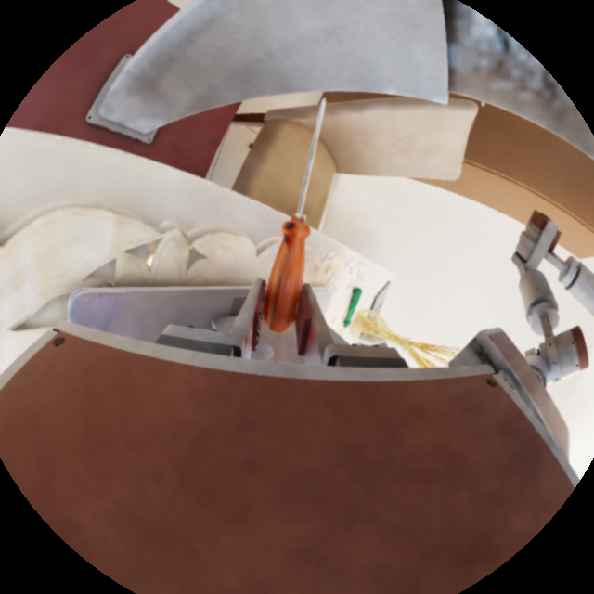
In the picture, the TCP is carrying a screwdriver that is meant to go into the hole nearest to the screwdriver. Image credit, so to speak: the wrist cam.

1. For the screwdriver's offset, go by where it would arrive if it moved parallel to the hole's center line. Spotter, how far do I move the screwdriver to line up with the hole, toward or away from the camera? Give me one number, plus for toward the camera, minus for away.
+4 mm
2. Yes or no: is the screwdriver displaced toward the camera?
No
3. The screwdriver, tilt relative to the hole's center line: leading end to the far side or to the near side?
near side
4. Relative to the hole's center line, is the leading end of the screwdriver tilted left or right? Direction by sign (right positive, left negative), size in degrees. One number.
0
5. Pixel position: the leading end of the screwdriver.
[276, 330]
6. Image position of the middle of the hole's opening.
[254, 350]
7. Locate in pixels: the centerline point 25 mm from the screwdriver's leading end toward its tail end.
[283, 291]
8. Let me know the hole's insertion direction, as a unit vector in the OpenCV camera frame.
[-0.20, 0.89, 0.41]
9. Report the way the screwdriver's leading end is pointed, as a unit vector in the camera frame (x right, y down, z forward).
[-0.20, 0.95, 0.26]
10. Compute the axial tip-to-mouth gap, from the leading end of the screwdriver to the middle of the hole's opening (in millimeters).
15
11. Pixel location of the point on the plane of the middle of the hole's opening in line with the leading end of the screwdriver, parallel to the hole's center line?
[272, 350]
